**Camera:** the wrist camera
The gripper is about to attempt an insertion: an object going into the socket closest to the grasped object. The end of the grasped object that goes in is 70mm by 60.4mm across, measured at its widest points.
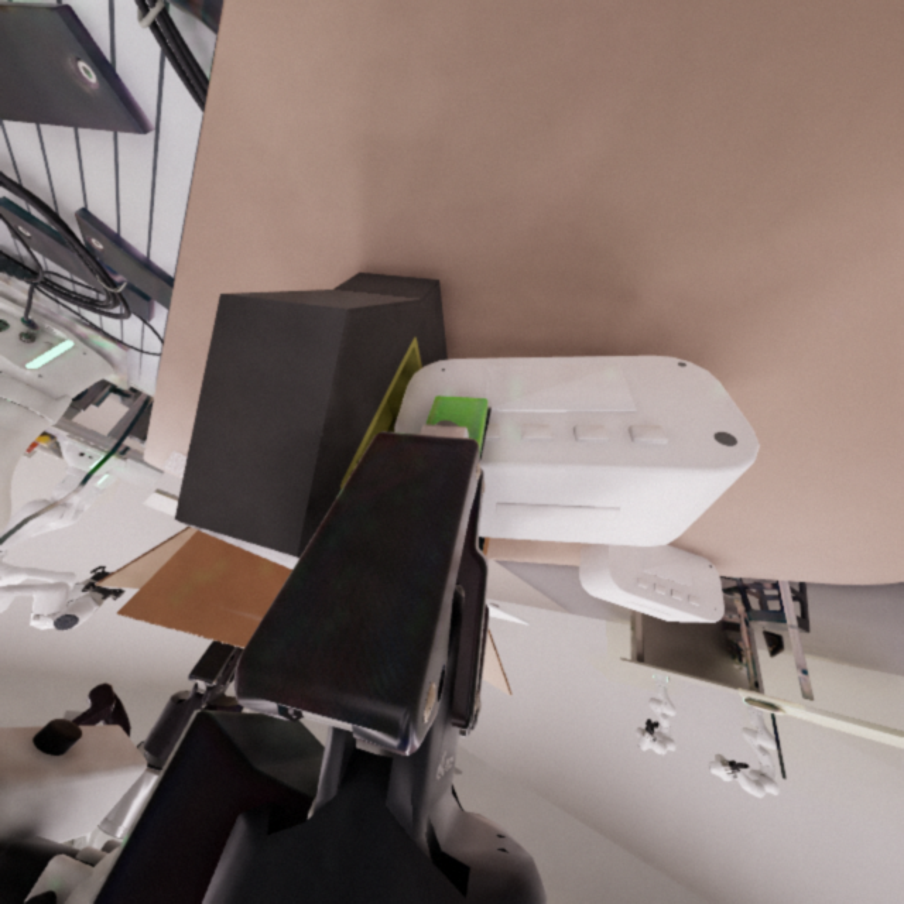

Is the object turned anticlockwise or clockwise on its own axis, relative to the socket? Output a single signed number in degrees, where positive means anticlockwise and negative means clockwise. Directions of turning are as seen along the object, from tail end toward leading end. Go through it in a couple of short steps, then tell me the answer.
Across its leading end, its midline runs from (404, 479) to (419, 417)
Matched to the socket, that would run from (405, 483) to (418, 413)
So it's rolled about 9° clockwise
Answer: -9
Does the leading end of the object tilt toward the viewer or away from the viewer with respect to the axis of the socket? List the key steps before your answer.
If it were straight, the object would be seen about 71° from end-on
It's seen about 75° from end-on
Its tail end leans 75 - 71 = 4° away from the viewer, so its leading end points toward the viewer
Answer: Toward
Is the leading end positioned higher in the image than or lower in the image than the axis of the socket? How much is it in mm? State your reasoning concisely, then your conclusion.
Leading end at (412, 446), socket at (400, 445)
Gap along the axis ≈ 4.9 mm
Pushed straight in, it lands at (403, 444)
Its miss has a component of 2.3 px toward the top of the picture
Scale that way ≈ 1.92 px/mm
Offset = 2.3 / 1.92 = 1.2 mm
Answer: Higher, 1.2 mm
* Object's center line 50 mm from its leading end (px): (509, 448)
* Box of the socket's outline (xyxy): [346, 344, 431, 535]
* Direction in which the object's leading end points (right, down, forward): [-0.99, -0.02, 0.13]
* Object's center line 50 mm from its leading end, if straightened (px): (507, 465)
